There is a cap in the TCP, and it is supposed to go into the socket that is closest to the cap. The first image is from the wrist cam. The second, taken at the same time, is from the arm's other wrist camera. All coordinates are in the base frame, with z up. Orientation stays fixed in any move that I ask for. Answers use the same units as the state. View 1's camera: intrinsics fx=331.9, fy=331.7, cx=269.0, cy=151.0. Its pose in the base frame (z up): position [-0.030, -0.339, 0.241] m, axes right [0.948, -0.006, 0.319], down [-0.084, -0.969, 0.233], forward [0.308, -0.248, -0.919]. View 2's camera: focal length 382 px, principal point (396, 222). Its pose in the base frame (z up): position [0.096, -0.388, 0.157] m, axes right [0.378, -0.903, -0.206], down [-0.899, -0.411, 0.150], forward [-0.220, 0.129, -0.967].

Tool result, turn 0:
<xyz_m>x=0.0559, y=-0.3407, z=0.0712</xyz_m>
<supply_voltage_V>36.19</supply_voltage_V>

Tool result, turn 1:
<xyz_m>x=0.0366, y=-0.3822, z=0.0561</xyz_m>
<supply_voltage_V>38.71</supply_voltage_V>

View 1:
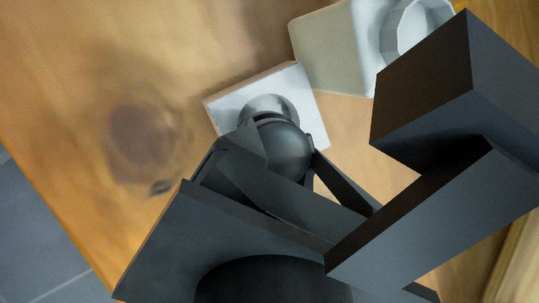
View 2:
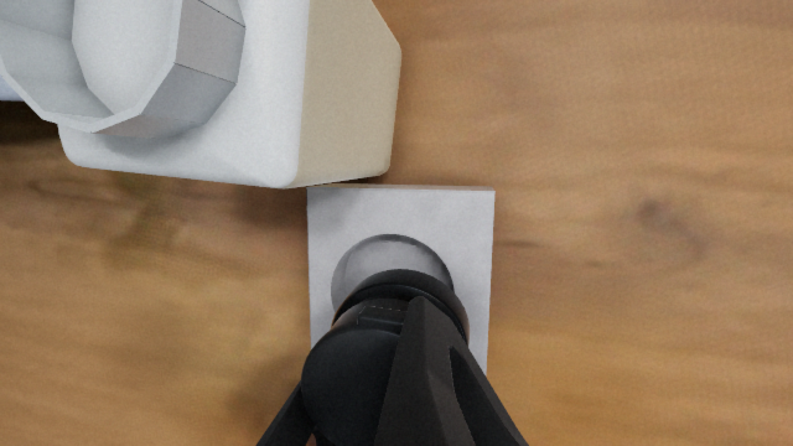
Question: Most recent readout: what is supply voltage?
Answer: 38.71 V
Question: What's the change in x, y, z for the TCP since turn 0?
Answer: x=-0.0193, y=-0.0415, z=-0.0151
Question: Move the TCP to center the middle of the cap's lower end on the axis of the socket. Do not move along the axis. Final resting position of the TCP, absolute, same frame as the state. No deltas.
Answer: x=0.0419, y=-0.3730, z=0.0561
